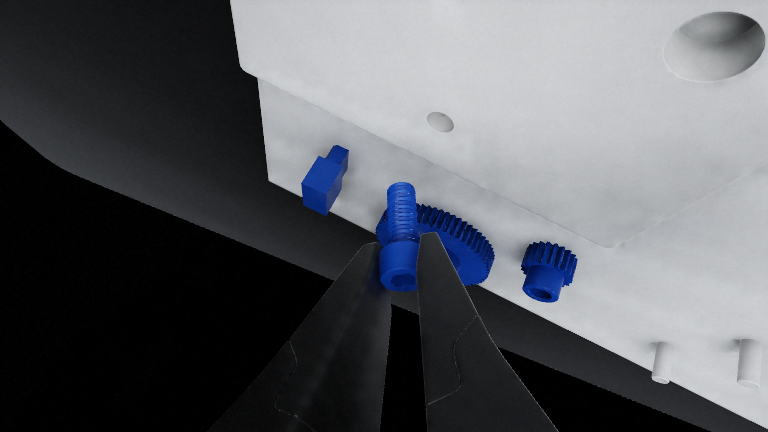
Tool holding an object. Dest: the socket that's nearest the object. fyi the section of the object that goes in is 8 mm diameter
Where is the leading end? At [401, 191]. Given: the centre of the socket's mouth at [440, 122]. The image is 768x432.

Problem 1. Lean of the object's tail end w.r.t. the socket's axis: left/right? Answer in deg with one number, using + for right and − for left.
+23
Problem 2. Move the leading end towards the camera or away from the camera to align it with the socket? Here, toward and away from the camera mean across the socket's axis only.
away
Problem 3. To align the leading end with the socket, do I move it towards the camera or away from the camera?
away
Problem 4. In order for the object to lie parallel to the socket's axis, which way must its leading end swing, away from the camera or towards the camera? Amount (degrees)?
12 deg towards
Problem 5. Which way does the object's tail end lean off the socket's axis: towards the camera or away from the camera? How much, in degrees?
12 deg towards
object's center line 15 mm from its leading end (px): [403, 235]
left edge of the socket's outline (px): [427, 116]
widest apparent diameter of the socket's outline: 28 px
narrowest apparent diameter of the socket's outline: 18 px
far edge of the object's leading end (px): [398, 199]
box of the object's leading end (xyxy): [386, 181, 415, 199]
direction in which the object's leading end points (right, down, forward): [-0.01, -0.82, 0.58]
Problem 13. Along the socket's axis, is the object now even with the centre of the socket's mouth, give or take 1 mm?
no
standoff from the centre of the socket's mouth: 32 mm
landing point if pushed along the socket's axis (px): [441, 112]
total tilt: 26 deg
